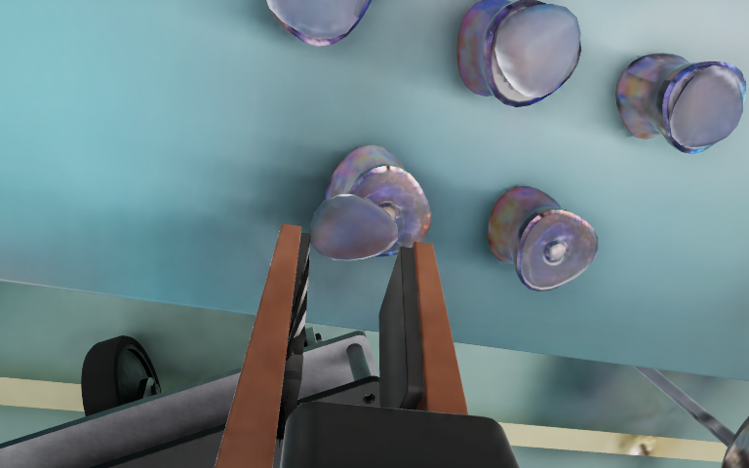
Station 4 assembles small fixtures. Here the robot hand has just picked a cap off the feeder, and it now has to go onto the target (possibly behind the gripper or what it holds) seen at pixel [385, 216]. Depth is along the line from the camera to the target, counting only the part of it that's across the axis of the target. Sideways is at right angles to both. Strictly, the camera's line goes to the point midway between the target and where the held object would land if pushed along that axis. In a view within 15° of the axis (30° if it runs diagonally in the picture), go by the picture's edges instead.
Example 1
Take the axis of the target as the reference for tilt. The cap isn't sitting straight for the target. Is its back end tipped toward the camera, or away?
Away
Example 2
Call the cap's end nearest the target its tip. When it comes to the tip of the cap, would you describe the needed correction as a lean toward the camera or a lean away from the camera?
Away
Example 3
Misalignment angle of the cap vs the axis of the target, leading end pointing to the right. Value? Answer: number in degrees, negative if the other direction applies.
19
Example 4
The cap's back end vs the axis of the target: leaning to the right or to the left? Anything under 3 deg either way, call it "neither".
left
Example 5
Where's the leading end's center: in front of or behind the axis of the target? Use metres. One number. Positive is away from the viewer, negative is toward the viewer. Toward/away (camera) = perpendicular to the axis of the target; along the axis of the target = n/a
-0.0041
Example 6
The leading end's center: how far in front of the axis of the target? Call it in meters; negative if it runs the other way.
0.0041
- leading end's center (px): (351, 228)
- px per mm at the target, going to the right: 4.2
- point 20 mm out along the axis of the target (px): (406, 249)
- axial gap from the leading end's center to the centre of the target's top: 0.0061 m
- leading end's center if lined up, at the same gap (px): (391, 225)
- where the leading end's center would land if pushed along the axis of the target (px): (347, 218)
